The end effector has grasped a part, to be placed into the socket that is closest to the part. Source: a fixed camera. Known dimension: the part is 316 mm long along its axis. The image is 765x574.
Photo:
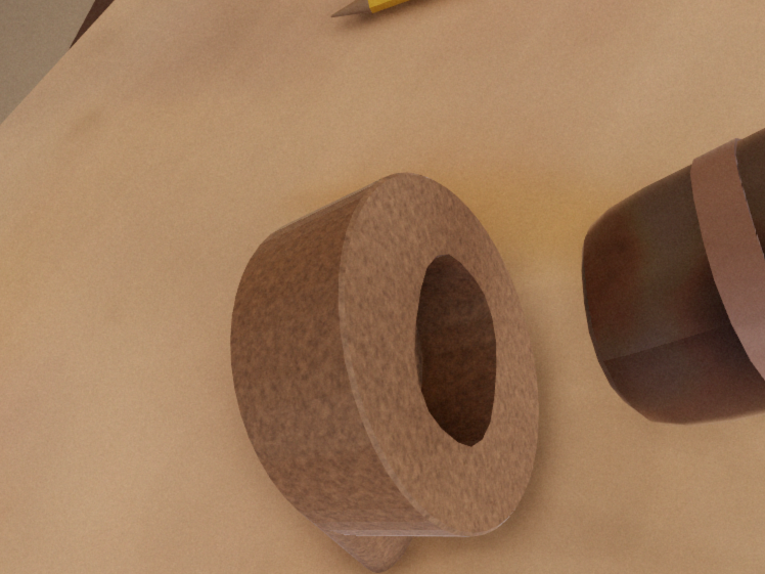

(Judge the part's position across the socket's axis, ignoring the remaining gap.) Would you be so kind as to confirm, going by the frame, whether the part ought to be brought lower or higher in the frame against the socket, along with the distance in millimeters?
Higher, 2 mm
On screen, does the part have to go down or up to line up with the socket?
Up
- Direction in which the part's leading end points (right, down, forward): [-0.60, 0.31, 0.74]
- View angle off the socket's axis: 63°
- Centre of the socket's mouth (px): (459, 347)
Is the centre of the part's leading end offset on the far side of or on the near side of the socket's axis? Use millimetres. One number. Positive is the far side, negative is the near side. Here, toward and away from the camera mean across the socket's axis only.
-4
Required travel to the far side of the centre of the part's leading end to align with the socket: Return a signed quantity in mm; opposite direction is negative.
4
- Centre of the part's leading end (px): (620, 321)
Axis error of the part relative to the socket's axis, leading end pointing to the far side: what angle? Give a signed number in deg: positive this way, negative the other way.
5
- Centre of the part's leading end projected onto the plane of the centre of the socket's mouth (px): (449, 358)
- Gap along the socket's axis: 26 mm
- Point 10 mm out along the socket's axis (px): (516, 334)
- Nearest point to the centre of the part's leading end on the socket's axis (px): (626, 309)
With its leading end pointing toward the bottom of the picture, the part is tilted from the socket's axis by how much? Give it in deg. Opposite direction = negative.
8
